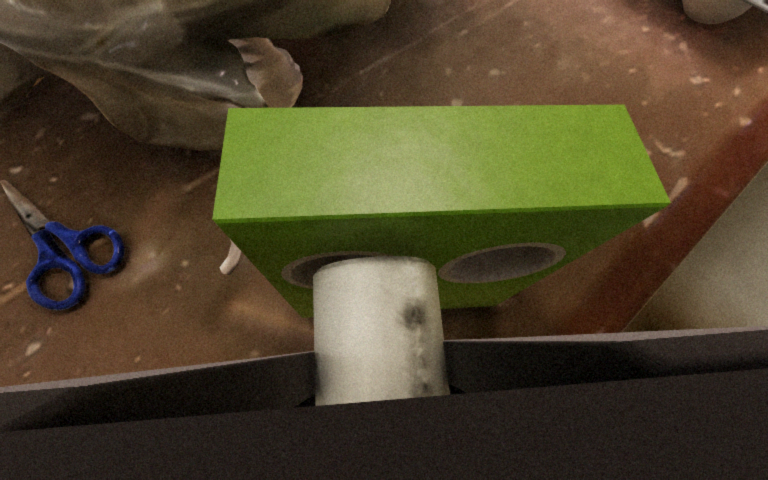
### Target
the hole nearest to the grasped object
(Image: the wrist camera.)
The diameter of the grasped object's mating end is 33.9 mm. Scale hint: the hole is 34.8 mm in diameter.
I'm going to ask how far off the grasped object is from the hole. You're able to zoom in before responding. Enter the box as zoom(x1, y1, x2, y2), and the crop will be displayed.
zoom(210, 110, 540, 440)
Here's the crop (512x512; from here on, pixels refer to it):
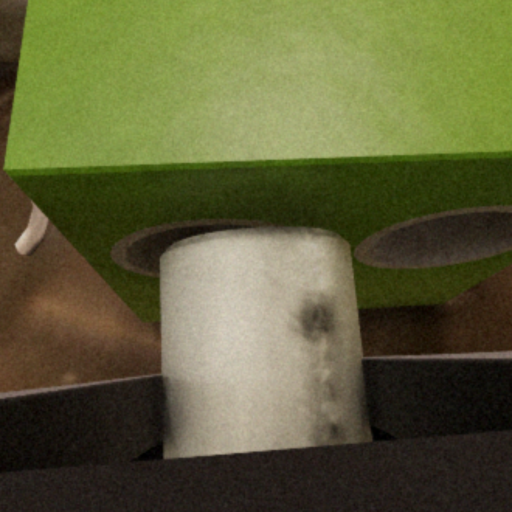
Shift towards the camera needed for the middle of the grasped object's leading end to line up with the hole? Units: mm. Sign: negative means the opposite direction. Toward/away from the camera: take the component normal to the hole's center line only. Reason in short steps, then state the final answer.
Leading end at [255, 246], hole at [212, 254]
Gap along the axis ≈ 3.1 mm
Pushed straight in, it lands at [253, 230]
Its miss has a component of 22.4 px closer to the camera
Scale that way ≈ 1.65 px/mm
Offset = 22.4 / 1.65 = 13.6 mm
Final answer: -13.6
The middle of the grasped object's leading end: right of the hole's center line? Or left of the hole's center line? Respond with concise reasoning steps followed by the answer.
Leading end at [255, 246], hole at [212, 254]
Gap along the axis ≈ 3.1 mm
Pushed straight in, it lands at [253, 230]
Its miss has a component of 42.2 px right
Scale that way ≈ 5.12 px/mm
Offset = 42.2 / 5.12 = 8.2 mm
Final answer: right
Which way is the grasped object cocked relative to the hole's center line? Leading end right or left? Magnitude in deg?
0°
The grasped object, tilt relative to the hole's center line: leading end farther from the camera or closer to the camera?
closer
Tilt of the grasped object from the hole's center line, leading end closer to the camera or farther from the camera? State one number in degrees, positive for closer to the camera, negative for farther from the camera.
+8
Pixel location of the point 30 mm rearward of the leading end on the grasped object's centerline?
[267, 423]
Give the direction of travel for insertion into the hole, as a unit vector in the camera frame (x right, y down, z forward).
[-0.07, -0.92, 0.39]
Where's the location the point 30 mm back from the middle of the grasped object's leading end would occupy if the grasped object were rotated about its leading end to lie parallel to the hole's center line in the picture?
[266, 425]
